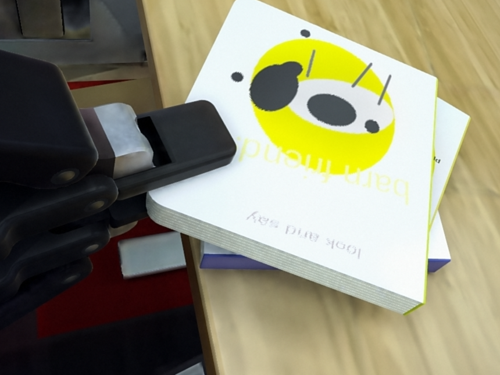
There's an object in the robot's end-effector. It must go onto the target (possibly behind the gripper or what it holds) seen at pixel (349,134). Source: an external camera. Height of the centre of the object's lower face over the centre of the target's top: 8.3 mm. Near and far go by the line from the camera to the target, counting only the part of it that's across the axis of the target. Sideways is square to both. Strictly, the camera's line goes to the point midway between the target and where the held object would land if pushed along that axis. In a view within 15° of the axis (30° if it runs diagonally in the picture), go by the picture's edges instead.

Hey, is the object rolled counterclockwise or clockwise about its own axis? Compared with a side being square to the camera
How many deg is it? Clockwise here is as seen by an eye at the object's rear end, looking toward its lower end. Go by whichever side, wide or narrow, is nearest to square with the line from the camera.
Counterclockwise, 13°
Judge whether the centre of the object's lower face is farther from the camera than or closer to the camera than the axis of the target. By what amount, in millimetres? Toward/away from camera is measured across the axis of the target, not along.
Closer, 24 mm
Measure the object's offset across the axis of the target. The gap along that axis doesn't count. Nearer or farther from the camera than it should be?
nearer
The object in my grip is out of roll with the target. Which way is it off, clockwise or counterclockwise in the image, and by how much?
Counterclockwise, by 15°.
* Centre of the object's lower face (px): (306, 148)
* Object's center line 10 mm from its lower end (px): (315, 133)
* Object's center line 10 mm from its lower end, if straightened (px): (315, 133)
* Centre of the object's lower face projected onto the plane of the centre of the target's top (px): (300, 160)
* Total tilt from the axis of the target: 1°
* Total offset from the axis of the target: 27 mm
